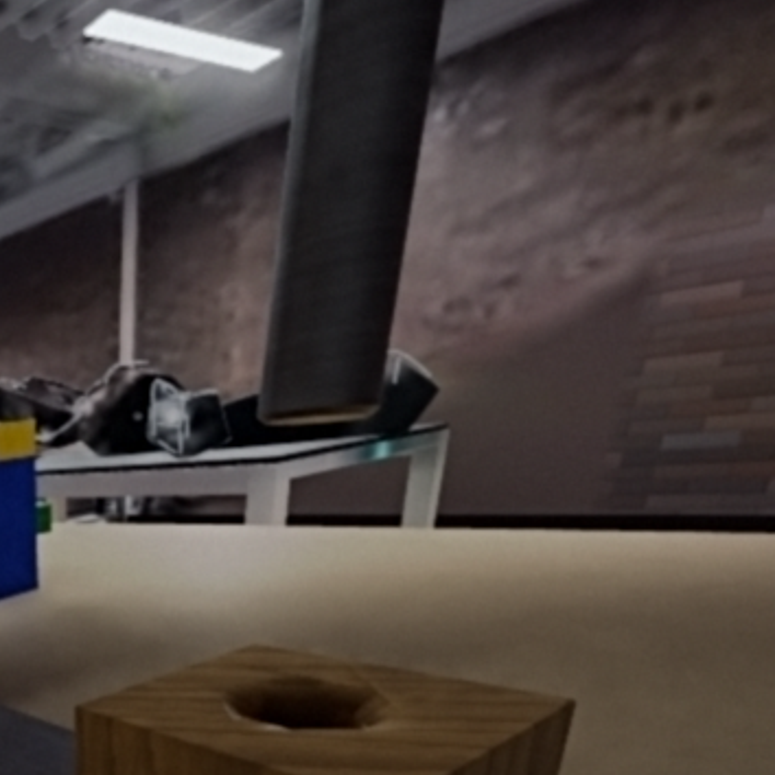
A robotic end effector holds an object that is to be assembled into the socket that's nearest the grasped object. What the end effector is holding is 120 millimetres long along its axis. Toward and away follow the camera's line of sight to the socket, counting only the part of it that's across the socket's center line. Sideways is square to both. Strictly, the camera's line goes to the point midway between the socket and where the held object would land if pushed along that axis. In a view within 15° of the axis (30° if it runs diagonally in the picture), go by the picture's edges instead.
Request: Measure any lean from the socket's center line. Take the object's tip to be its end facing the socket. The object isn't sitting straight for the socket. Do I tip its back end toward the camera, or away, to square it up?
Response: Toward
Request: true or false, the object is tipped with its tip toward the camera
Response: true
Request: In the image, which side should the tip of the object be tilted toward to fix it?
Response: Right
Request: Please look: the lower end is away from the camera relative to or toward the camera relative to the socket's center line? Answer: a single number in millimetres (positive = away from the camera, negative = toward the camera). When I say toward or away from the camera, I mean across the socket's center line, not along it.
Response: -2.3
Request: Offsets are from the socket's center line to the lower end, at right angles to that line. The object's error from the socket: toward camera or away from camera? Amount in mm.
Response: Toward camera, 2.3 mm.
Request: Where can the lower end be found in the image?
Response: (315,419)
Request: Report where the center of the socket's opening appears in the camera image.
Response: (304,702)
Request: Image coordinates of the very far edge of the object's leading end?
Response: (315,423)
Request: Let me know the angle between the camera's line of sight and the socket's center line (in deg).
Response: 71 degrees
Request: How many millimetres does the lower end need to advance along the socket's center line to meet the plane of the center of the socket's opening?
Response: 25.3 mm
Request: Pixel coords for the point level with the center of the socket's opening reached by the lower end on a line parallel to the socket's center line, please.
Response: (285,709)
